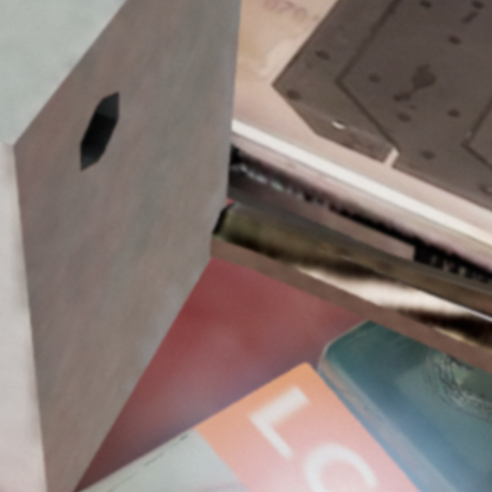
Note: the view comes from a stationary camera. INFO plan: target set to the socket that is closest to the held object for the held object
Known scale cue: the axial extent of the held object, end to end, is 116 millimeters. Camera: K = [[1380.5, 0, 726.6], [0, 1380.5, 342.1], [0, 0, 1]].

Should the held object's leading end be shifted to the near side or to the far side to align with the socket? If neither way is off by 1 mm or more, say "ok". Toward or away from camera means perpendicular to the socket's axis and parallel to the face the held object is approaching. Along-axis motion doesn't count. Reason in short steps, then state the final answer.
Leading end at (219, 227), socket at (100, 130)
Gap along the axis ≈ 13.4 mm
Pushed straight in, it lands at (73, 175)
Its miss has a component of 9.1 px to the near side
Scale that way ≈ 3.71 px/mm
Offset = 9.1 / 3.71 = 2.5 mm
Answer: Far side
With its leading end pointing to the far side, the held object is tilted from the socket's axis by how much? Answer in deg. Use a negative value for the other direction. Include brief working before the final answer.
If it were straight, the held object would be seen about 77° from end-on
It's seen about 78° from end-on
Its tail end leans 78 - 77 = 1° to the far side, so its leading end points to the near side
Answer: -1
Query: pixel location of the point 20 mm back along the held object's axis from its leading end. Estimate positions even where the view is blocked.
(429, 300)
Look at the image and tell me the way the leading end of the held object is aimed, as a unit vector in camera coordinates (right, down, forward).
[-0.93, -0.33, -0.15]
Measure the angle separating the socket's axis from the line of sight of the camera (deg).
72 degrees
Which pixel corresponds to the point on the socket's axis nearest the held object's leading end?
(242, 182)
